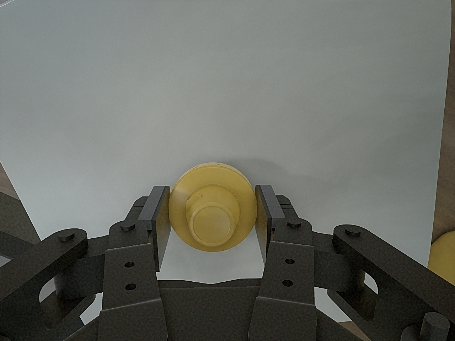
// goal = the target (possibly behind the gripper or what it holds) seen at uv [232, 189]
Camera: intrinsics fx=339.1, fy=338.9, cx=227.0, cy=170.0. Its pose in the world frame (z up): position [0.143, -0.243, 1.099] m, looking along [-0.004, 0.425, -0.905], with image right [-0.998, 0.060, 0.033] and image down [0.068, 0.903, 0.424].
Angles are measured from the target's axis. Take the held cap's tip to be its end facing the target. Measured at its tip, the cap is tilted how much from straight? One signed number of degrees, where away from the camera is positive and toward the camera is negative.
+16°

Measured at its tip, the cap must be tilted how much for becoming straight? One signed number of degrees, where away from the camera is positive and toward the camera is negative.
-16°

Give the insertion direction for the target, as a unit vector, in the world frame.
[0.00, 0.00, -1.00]

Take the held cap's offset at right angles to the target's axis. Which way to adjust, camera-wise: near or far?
Near.

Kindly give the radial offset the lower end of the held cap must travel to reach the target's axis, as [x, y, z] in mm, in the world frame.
[-9.7, -1.2, 0.0]

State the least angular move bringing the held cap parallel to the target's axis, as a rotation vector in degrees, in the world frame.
[-16, 1, 0]

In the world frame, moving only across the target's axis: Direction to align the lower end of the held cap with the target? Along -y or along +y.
-y

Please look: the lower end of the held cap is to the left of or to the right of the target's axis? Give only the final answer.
Left

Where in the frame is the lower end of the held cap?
(213, 203)

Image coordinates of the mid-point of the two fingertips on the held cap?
(212, 209)

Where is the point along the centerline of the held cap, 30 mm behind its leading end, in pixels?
(212, 222)

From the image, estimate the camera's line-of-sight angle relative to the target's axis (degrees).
28 deg

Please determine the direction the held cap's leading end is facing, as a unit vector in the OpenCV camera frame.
[-0.03, -0.16, 0.99]

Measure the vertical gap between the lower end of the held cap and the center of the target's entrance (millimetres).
11.7 mm

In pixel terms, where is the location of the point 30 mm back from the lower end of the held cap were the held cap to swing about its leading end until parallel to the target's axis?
(212, 241)

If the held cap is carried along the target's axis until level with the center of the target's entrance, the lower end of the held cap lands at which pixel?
(213, 192)
